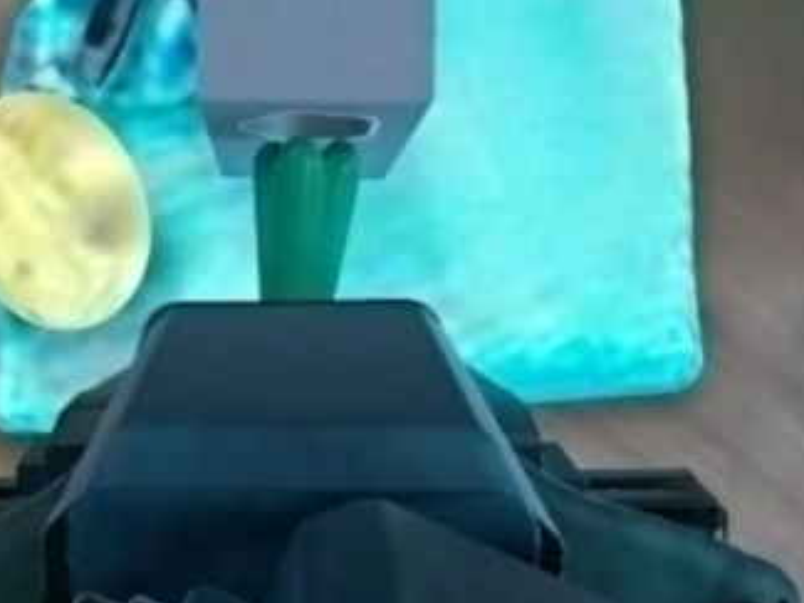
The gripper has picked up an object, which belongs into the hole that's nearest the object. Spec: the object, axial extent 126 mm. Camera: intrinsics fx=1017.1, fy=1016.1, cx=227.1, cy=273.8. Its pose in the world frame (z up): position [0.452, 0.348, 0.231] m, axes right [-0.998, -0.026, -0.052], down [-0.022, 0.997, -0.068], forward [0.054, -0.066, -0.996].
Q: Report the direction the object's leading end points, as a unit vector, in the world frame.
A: [-0.02, -1.00, 0.00]
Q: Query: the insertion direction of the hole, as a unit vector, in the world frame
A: [0.00, -1.00, 0.00]
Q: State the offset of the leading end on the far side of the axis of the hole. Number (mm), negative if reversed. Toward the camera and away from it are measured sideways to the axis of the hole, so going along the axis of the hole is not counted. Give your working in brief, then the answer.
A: Leading end at (310, 141), hole at (311, 127)
Gap along the axis ≈ 2.8 mm
Pushed straight in, it lands at (310, 124)
Its miss has a component of 3.6 px towards the camera
Scale that way ≈ 1.31 px/mm
Offset = 3.6 / 1.31 = 2.7 mm
So: -2.7
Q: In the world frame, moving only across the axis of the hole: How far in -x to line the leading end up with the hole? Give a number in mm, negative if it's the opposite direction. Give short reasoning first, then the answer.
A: Move right ≈ 0.1 mm, along [-1.00, 0.00, 0.03]
Move away from the camera ≈ 2.7 mm, along [-0.03, 0.00, -1.00]
x: 0.1 × -1.0 + 2.7 × -0.03 = -0.2 mm
So: +0.2
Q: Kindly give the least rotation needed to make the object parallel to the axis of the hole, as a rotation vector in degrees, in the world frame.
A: [0, 0, 1]
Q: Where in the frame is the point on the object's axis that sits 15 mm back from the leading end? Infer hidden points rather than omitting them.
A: (306, 233)
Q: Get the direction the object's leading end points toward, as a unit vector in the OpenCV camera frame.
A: [0.05, -1.00, 0.07]
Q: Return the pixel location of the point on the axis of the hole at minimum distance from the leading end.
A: (311, 144)
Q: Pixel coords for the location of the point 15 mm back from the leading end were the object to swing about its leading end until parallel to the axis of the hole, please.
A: (308, 233)
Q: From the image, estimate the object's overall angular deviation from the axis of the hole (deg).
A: 1
